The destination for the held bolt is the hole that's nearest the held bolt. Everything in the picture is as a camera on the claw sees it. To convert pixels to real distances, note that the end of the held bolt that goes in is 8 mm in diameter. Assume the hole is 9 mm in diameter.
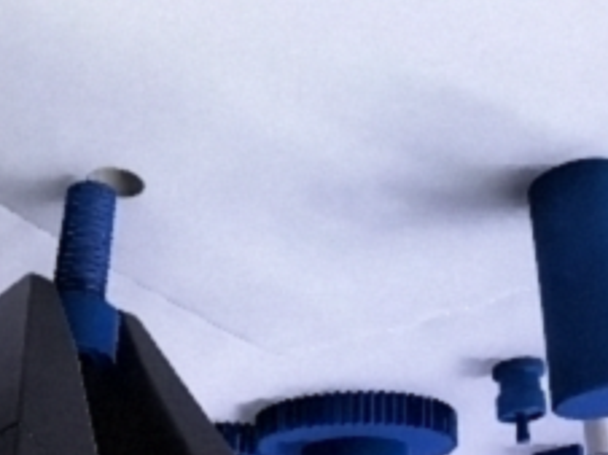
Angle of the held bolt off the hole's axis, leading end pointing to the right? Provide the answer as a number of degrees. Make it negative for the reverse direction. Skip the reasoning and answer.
-2.1

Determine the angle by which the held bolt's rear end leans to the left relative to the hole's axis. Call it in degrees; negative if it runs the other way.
-2.1

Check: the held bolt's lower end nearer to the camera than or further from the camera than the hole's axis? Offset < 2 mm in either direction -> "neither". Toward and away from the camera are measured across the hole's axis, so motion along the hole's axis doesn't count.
Further

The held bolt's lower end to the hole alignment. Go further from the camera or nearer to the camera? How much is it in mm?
Nearer, 3.1 mm
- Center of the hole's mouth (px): (115, 183)
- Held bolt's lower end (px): (91, 193)
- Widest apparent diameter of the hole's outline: 57 px
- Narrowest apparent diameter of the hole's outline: 29 px
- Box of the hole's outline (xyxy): [86, 168, 143, 198]
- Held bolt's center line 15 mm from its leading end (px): (80, 277)
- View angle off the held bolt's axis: 59.4 degrees

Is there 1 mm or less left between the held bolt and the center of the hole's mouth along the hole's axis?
Yes
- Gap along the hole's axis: 0.7 mm
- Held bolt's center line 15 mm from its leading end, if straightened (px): (77, 277)
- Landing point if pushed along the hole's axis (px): (92, 189)
